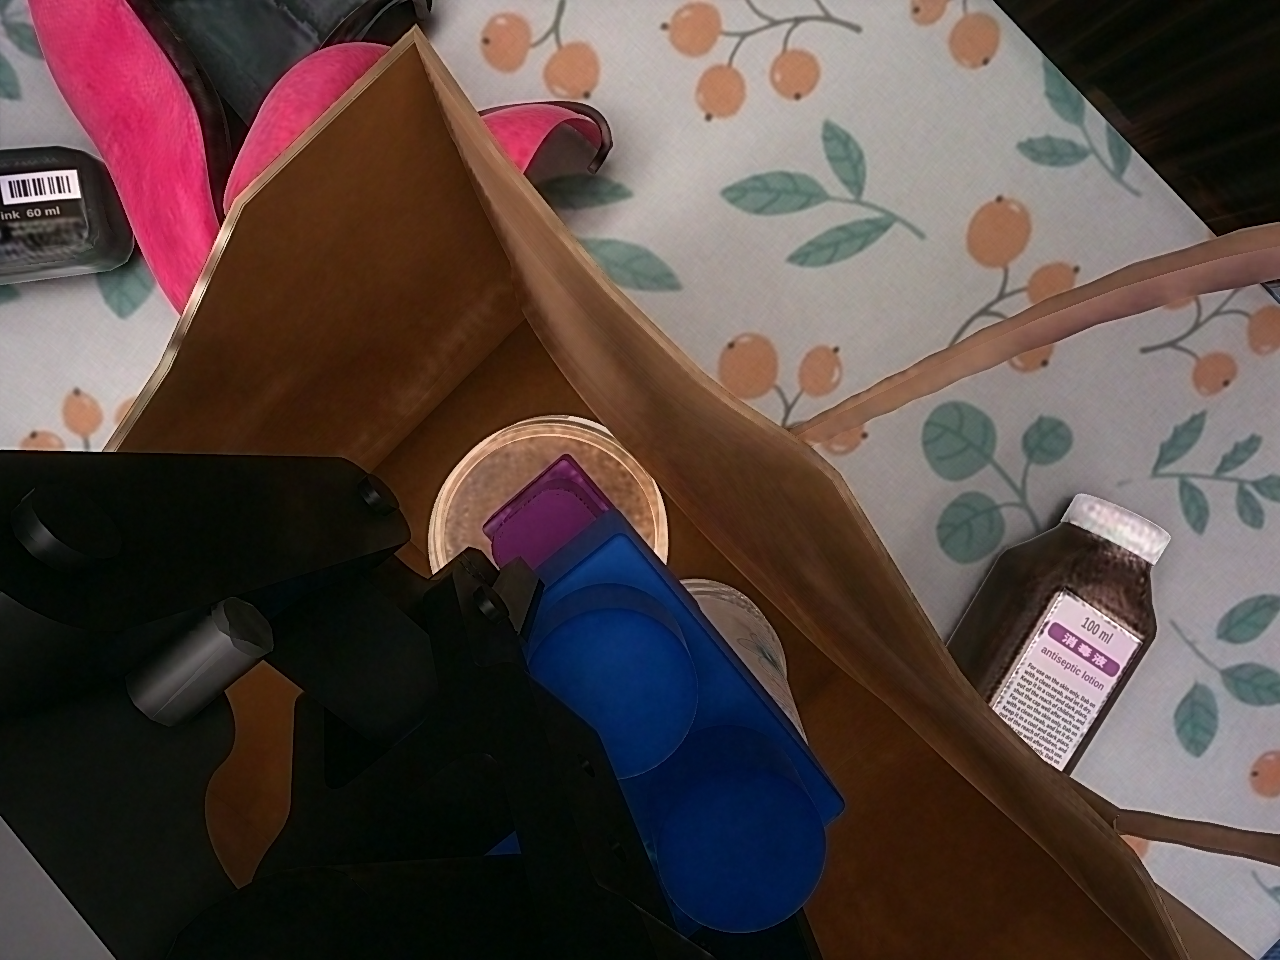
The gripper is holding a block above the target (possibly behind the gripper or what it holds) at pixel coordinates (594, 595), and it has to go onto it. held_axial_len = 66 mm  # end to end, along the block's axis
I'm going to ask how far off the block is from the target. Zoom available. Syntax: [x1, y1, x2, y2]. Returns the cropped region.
[170, 220, 910, 960]
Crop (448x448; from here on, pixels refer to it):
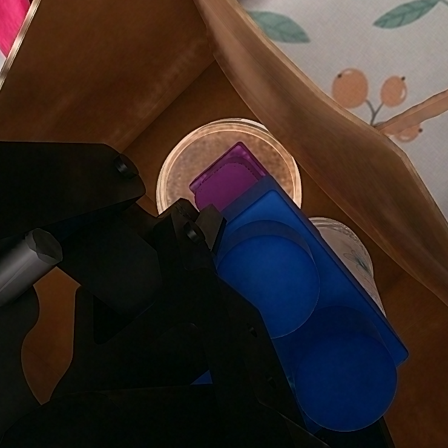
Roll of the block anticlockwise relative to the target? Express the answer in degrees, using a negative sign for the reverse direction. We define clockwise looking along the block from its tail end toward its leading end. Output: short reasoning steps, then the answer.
Across its leading end, its midline runs from (185, 354) to (325, 241)
Matched to the target, that would run from (187, 356) to (324, 239)
So it's rolled about 1° clockwise
Answer: -1
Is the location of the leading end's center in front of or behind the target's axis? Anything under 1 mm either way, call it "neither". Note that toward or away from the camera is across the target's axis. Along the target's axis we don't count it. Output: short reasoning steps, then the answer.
Leading end at (255, 297), target at (257, 227)
Gap along the axis ≈ 37.9 mm
Pushed straight on, it lands at (256, 262)
Its miss has a component of 35.2 px away from the viewer
Scale that way ≈ 2.31 px/mm
Offset = 35.2 / 2.31 = 15.2 mm
Answer: Behind
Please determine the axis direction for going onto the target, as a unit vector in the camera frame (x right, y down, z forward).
[-0.05, -0.11, 0.99]
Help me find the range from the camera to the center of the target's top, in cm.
21.1 cm
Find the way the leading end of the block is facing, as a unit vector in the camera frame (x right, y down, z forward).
[-0.07, -0.08, 0.99]
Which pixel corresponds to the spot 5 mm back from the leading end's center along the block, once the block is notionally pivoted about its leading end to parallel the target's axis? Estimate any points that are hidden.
(255, 303)
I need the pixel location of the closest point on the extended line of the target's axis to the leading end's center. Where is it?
(256, 255)
